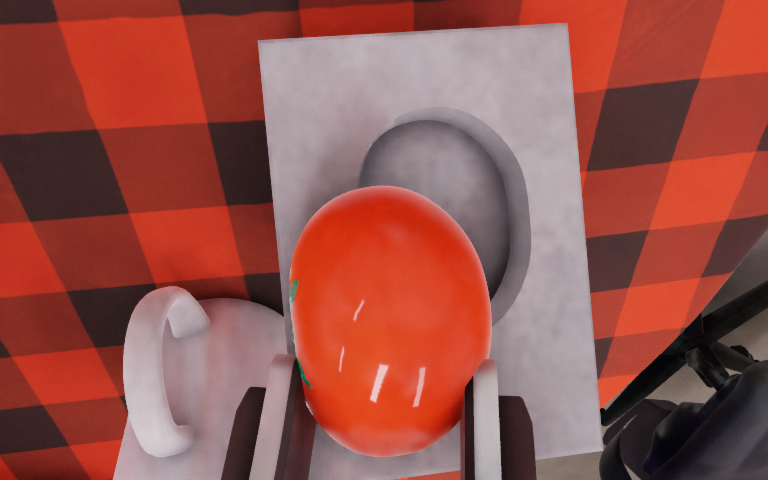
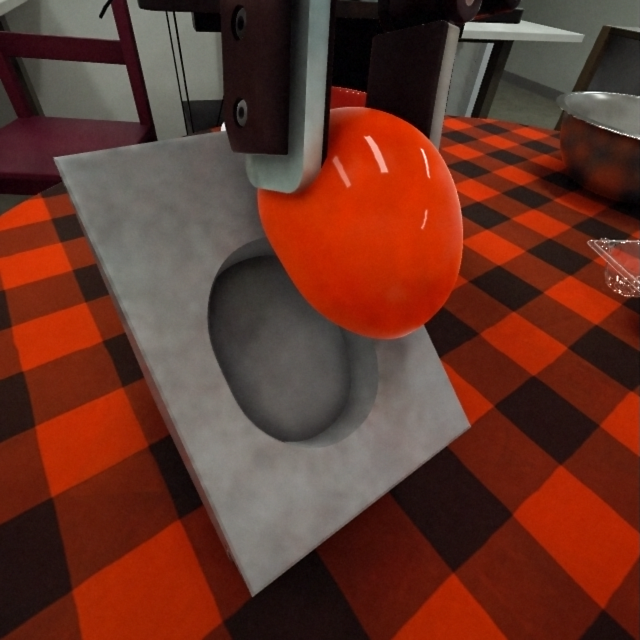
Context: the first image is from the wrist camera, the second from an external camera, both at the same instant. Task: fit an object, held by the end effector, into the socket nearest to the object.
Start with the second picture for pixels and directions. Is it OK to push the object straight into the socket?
Not yet. Swing the object's rear end 9 degrees down in the image, pivoting on its leading end. Move the object 7.6 mm left and 25.8 mm down in the image. Then push it straight in.
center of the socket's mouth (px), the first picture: [444, 225]
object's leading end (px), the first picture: [388, 315]
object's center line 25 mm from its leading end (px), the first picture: [399, 354]
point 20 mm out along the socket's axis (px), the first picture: [462, 224]
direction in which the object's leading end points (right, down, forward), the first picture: [-0.07, -0.16, 0.98]
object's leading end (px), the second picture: [348, 236]
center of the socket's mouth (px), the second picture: [298, 339]
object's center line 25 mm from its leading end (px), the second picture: [401, 172]
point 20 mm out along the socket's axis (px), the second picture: [328, 326]
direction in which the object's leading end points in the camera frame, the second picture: [-0.37, 0.34, 0.86]
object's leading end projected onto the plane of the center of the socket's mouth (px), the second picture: [323, 257]
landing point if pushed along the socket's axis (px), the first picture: [381, 306]
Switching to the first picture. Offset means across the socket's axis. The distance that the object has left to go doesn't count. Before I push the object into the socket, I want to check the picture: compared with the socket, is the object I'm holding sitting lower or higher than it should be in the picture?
lower
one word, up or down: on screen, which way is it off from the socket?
down
